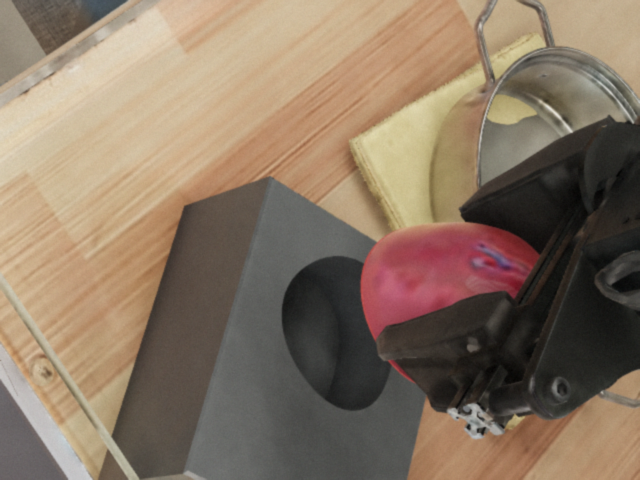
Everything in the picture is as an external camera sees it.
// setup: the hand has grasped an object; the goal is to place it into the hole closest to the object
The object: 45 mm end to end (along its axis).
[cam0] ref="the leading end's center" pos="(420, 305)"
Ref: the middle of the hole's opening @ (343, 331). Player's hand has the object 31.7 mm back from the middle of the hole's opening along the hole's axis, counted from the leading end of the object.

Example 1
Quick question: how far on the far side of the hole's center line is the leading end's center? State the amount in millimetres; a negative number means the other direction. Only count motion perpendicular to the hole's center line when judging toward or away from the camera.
0.6

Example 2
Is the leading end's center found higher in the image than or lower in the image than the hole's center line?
higher

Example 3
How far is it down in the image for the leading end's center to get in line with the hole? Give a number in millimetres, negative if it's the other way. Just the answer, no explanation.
2.4

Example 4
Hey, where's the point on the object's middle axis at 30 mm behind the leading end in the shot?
(503, 290)

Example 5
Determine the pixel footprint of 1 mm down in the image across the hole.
3.6

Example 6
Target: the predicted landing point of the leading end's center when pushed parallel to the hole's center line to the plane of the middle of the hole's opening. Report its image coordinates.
(342, 323)

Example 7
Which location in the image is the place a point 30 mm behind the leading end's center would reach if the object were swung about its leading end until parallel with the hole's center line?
(502, 287)
